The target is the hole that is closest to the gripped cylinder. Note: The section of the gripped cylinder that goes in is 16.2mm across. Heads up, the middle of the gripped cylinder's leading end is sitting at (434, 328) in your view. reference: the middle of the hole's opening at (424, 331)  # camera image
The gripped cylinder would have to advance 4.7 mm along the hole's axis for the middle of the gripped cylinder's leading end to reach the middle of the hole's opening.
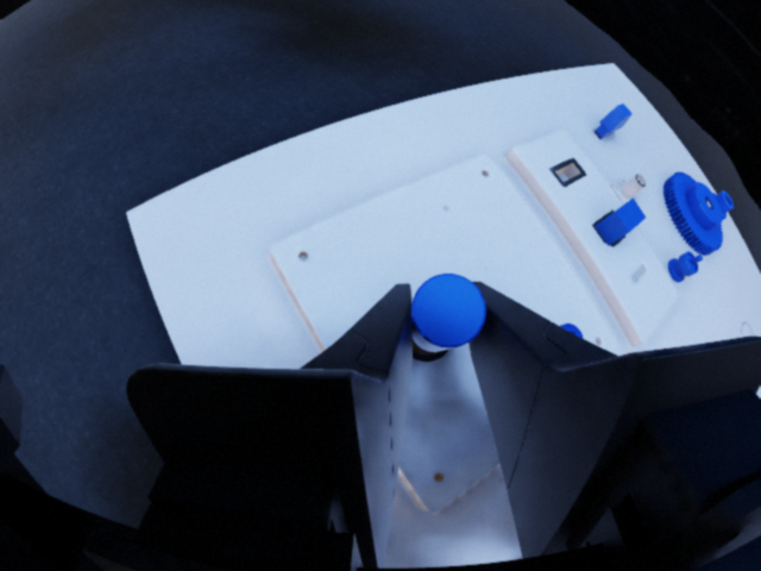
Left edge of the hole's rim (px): (401, 330)
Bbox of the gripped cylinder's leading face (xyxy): [410, 305, 457, 351]
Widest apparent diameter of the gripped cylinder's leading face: 47 px
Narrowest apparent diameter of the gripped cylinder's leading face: 47 px
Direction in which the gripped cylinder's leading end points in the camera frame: [0.08, 0.19, 0.98]
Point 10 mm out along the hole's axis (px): (433, 324)
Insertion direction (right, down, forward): [-0.19, 0.33, 0.92]
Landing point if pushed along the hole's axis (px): (429, 331)
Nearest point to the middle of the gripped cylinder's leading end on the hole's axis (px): (429, 328)

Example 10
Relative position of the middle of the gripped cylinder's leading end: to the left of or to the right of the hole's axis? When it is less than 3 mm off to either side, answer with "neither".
neither

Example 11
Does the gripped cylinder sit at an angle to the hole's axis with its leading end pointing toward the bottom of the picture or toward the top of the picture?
Up

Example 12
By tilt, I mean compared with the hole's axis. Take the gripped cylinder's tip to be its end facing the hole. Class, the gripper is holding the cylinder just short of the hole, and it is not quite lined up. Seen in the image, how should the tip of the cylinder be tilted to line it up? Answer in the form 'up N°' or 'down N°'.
down 9°
